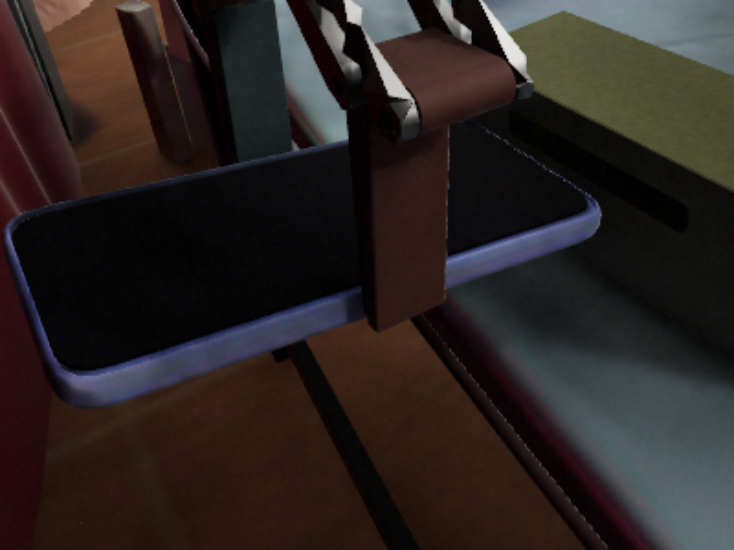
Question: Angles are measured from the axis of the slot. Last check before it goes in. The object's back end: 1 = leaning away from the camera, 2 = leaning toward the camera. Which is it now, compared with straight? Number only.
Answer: 2
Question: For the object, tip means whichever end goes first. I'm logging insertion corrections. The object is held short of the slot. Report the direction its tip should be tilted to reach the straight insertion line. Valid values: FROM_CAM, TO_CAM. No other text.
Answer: TO_CAM
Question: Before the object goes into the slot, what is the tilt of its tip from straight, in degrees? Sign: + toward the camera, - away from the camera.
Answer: -6.6°
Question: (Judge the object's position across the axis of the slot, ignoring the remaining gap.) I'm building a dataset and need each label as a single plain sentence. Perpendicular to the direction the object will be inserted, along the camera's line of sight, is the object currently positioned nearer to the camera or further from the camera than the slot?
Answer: It is positioned further from the camera.
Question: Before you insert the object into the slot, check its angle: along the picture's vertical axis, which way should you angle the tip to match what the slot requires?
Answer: Up
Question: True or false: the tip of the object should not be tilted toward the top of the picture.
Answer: False
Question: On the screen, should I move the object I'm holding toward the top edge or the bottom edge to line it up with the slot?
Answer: bottom
